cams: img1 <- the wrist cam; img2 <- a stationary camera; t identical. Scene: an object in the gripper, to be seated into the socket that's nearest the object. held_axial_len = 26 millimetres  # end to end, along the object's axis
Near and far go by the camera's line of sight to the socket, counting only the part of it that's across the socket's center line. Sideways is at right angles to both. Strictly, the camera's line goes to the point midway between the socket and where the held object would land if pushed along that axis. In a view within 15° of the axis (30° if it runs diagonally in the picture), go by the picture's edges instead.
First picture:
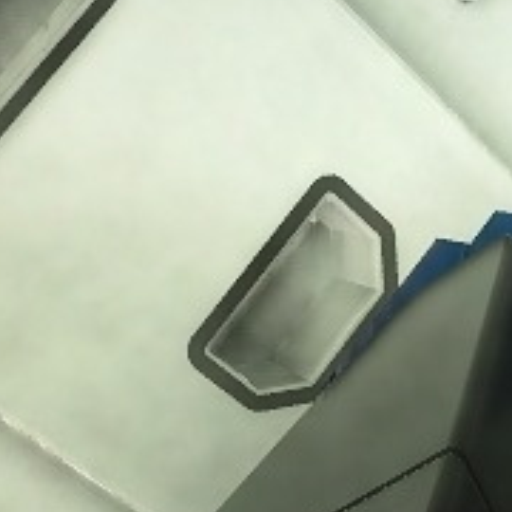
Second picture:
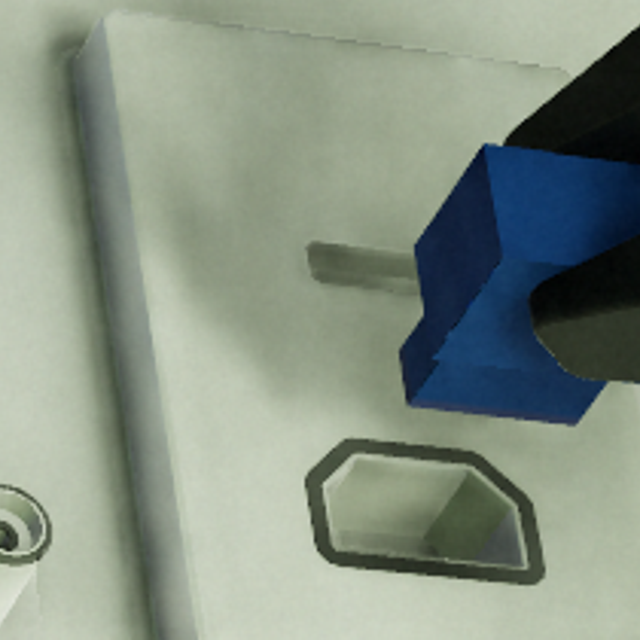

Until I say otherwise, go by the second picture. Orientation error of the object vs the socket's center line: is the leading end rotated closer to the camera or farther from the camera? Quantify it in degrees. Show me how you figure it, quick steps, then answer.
If it were straight, the object would be seen about 43° from end-on
It's seen about 42° from end-on
Its back end leans 43 - 42 = 1° closer to the camera, so its leading end points farther from the camera
Answer: 1 degree farther

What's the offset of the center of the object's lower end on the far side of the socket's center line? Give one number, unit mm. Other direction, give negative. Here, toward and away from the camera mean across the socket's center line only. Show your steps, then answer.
The second picture: leading end at [486, 379], socket at [422, 509]
The first picture: leading end at [411, 340], socket at [308, 304]
Let g be the gap along the axis, d the offset away from the second picture's camera, and s the offset to the right in the second picture
s ≈ -2.1 mm
In the second picture it looks 12.8 mm out along the axis: 0.67 g + 0.75 d = 12.8
In the first picture it looks -0.1 mm across the axis (down is positive): 0.82 d + 0.57 s = -0.1
Solving: g = 17.6 mm, d = 1.3 mm
Answer: 1.3
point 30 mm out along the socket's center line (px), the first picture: [454, 358]
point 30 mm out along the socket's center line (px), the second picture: [553, 324]
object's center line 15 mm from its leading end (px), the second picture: [552, 285]
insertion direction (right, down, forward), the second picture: [-0.39, 0.59, 0.71]
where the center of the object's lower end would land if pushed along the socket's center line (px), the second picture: [410, 487]
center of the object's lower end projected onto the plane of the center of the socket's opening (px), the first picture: [330, 311]

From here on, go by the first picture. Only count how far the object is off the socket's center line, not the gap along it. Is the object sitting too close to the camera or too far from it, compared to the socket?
Too far

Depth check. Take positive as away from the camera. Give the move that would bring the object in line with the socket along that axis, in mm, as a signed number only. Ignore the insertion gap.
-2.4
